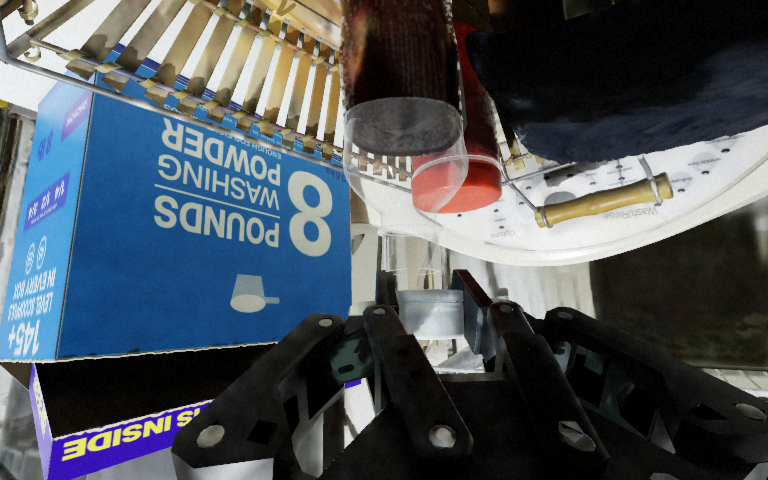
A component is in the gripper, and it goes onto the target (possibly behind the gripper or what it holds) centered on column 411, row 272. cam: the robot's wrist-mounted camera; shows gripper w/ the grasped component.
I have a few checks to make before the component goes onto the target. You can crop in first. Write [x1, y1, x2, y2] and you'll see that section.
[360, 220, 530, 390]
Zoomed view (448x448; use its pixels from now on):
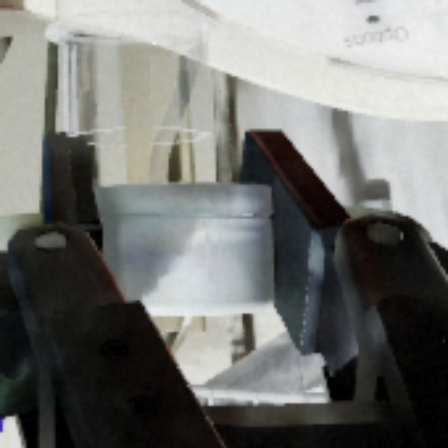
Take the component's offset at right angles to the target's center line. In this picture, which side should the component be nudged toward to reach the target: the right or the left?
It should be nudged toward the left.
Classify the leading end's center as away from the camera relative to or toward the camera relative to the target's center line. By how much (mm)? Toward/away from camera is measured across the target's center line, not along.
Unclear from this view: somewhere between 14 mm toward and 2 mm away. I'd look again from closer, or from another side.
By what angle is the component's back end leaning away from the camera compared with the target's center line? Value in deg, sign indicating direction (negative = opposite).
1
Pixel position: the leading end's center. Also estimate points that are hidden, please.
(176,188)
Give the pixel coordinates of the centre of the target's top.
(136,137)
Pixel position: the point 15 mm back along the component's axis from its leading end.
(179,281)
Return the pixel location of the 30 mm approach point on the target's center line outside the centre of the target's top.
(142,313)
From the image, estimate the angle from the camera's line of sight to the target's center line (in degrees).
83°
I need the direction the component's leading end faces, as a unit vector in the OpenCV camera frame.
[-0.01, -0.98, 0.20]
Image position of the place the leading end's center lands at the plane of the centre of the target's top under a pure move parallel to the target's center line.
(173,130)
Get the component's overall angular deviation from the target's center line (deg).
1°
